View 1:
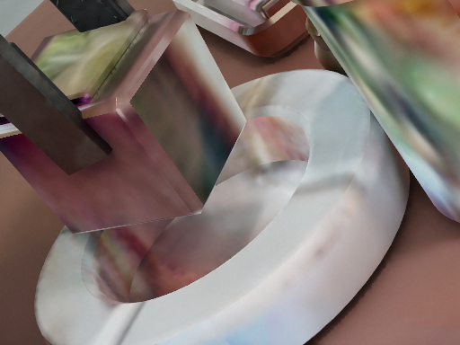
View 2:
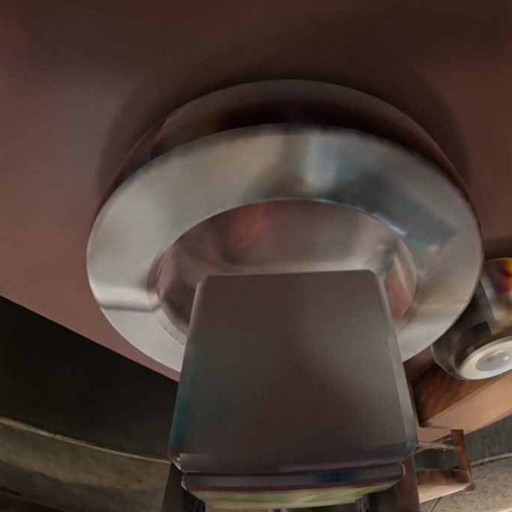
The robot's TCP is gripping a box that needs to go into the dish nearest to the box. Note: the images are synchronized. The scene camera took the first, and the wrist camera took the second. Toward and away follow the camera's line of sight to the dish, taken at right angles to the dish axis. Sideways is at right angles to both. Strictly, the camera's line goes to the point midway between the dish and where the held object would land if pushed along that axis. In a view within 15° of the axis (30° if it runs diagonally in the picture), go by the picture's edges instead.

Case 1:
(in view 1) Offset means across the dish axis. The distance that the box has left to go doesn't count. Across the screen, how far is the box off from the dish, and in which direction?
6 mm to the left

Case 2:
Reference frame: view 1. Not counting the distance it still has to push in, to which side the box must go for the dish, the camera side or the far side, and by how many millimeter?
To the camera side, 6 mm.

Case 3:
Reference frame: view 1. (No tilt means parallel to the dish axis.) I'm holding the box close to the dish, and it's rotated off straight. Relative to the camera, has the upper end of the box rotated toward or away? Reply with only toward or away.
toward

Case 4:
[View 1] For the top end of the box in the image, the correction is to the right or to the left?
left

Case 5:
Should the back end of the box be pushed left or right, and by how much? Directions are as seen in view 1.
Left, 4.1°
